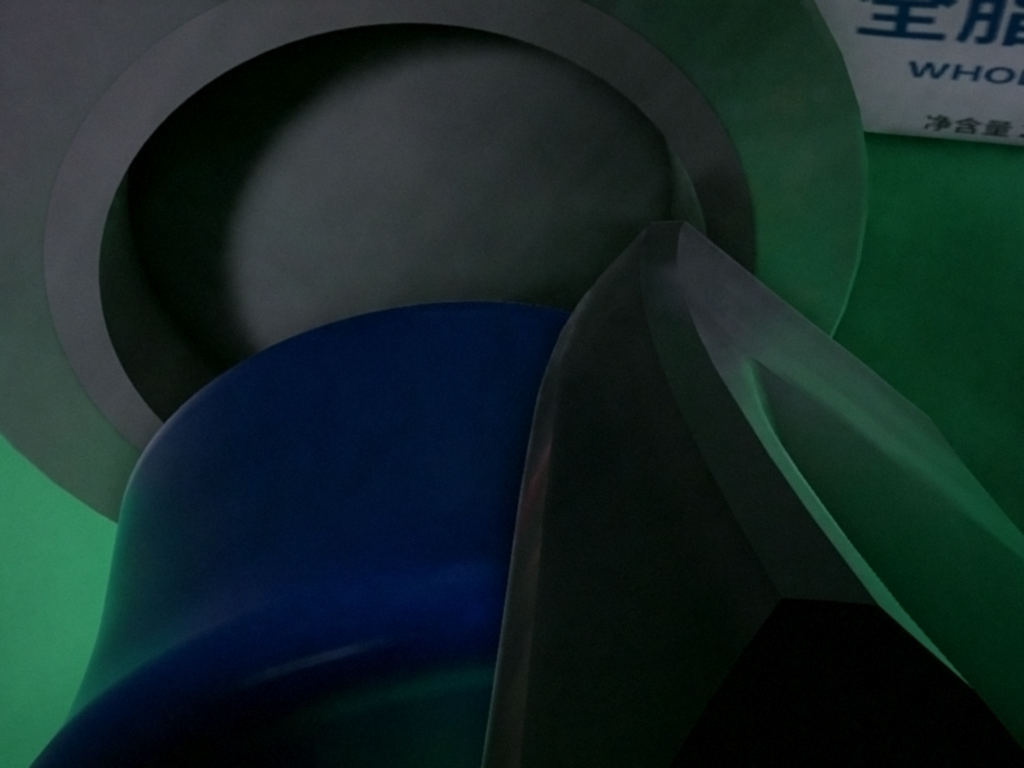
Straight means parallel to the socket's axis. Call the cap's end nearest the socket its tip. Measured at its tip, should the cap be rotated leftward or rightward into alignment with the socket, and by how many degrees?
Rightward, 2°

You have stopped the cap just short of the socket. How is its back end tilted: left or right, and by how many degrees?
Right, 2°

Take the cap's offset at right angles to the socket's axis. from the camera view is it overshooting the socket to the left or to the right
to the right

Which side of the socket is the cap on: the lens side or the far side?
the far side

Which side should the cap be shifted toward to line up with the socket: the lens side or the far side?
the lens side

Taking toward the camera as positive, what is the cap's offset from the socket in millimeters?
-8.4 mm
